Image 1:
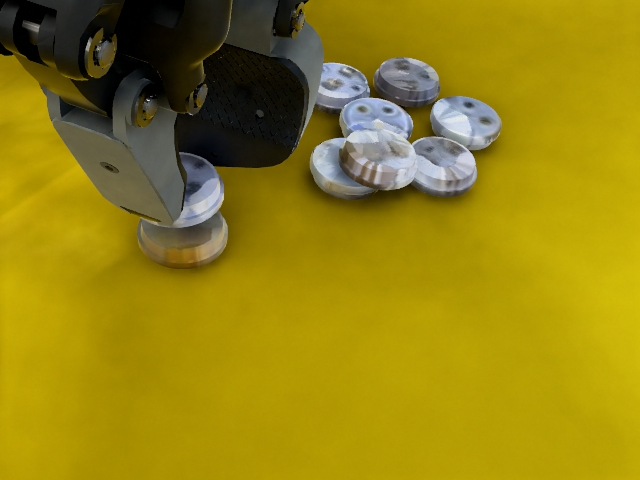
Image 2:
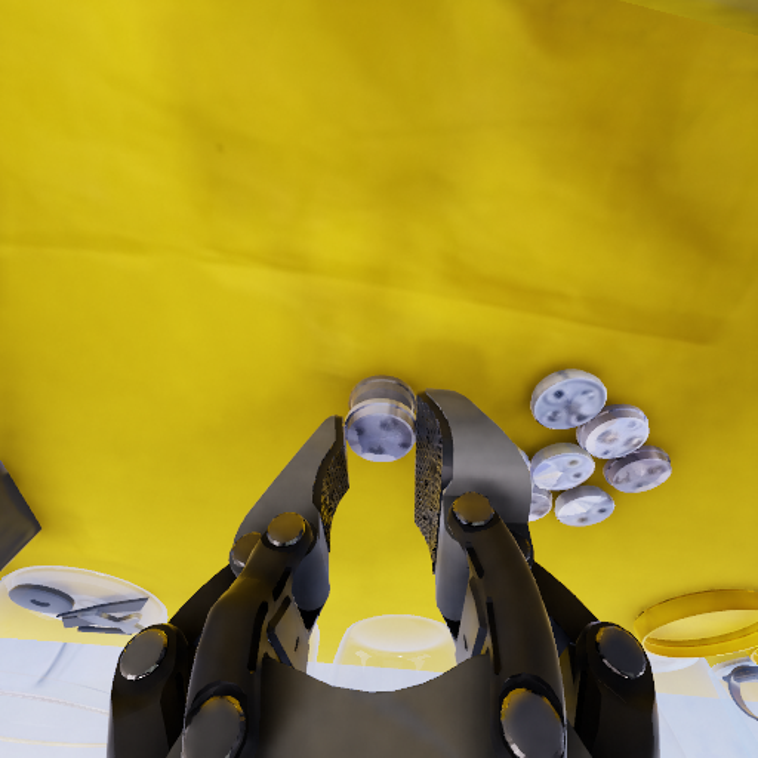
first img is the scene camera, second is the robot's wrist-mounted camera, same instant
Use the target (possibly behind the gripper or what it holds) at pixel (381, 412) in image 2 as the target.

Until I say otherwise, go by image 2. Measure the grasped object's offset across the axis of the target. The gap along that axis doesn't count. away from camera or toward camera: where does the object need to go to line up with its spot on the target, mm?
away from camera, 1.7 mm
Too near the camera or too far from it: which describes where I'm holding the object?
Too near the camera.
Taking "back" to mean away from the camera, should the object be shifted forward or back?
back
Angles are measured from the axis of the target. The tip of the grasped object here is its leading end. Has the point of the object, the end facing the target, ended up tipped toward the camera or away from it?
Away from it
